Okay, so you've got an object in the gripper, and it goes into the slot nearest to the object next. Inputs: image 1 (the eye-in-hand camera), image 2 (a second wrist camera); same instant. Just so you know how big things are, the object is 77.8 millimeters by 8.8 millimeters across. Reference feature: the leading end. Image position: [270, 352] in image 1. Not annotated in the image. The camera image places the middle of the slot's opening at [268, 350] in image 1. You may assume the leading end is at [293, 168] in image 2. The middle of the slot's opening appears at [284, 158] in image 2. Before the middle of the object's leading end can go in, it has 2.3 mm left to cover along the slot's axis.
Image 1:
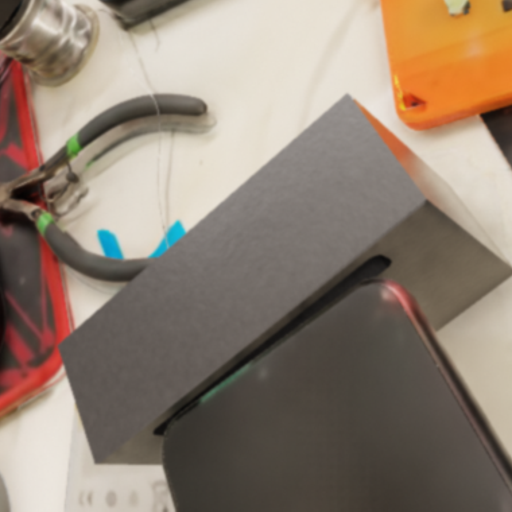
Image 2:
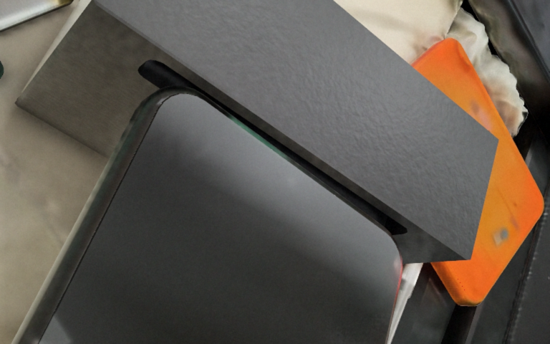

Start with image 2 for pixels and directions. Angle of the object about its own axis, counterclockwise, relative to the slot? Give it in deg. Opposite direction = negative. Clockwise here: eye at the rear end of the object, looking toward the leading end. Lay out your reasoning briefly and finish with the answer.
Across its leading end, its midline runs from [177, 83] to [389, 237]
Matched to the slot, that would run from [174, 85] to [392, 236]
So it's rolled about 2° clockwise
Answer: -2
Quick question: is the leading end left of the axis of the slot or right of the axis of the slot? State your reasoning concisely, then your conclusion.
Leading end at [293, 168], slot at [284, 158]
Gap along the axis ≈ 2.3 mm
Pushed straight in, it lands at [297, 160]
Its miss has a component of 12.0 px right
Scale that way ≈ 4.19 px/mm
Offset = 12.0 / 4.19 = 2.9 mm
Answer: right
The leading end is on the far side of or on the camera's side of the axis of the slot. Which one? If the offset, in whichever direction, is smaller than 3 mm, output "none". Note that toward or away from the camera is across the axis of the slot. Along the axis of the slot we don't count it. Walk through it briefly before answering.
Image 2: leading end at [293, 168], slot at [284, 158]
Image 1: leading end at [270, 352], slot at [268, 350]
Let g be the gap along the axis, d the offset away from image 2's camera, and s the offset to the right in image 2
s ≈ 2.9 mm
In image 2 it looks 1.3 mm out along the axis: 0.91 g + 0.42 d = 1.3
In image 1 it looks 0.4 mm across the axis (right is positive): 0.79 d + 0.62 s = 0.4
Solving: g = 2.2 mm, d = -1.8 mm
Answer: none
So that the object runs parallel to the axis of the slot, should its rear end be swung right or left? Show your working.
Leading end at [293, 168]
30 mm back along its center line: [253, 284]
If it were straight, that would be at [248, 286]
The difference has a component of 4.1 px right
At about 4.68 px/mm, that's 4.1 / 4.68 = 0.9 mm
Its rear end leans asin(0.9 / 30) = 2° that way, so its leading end points left
Answer: left
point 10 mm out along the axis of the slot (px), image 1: [284, 383]
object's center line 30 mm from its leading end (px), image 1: [316, 460]
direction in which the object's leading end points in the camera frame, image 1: [-0.37, -0.69, 0.62]
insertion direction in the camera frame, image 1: [-0.43, -0.71, 0.55]
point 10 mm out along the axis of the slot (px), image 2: [270, 194]
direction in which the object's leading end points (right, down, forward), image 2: [0.30, -0.82, 0.49]
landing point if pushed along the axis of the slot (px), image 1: [267, 345]
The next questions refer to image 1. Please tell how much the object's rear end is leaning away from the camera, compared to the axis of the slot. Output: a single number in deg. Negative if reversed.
-5
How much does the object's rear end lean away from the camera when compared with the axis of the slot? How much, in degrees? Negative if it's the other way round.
-5
